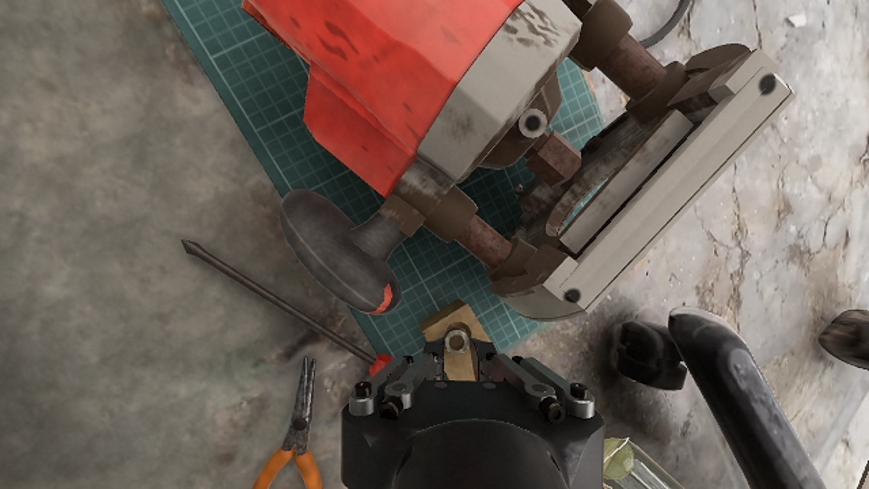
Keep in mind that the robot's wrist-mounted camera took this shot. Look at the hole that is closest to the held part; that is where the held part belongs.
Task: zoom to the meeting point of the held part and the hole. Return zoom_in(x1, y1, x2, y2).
zoom_in(400, 270, 540, 410)
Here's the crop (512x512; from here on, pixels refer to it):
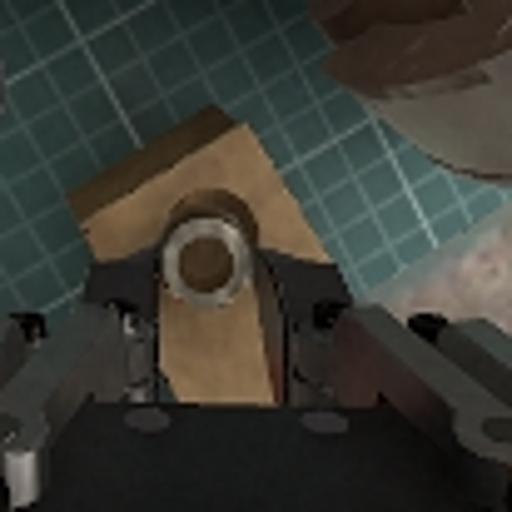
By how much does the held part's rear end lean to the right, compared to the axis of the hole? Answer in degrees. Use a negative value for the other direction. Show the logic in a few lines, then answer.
Leading end at x=202, y=252
10 mm back along its center line: x=205, y=261
If it were straight, that would be at x=207, y=256
The difference has a component of 2.5 px to the left
At about 5.2 px/mm, that's 2.5 / 5.2 = 0.5 mm
Its rear end leans asin(0.5 / 10) = 3° that way, so its leading end points to the right
Answer: -3
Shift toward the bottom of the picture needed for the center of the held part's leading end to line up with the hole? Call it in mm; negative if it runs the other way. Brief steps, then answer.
Leading end at x=202, y=252, hole at x=211, y=237
Gap along the axis ≈ 6.2 mm
Pushed straight in, it lands at x=199, y=249
Its miss has a component of 11.9 px toward the bottom of the picture
Scale that way ≈ 5.05 px/mm
Offset = 11.9 / 5.05 = 2.4 mm
Answer: -2.4
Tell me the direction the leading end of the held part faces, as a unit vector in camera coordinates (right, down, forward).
[0.02, 0.12, 0.99]
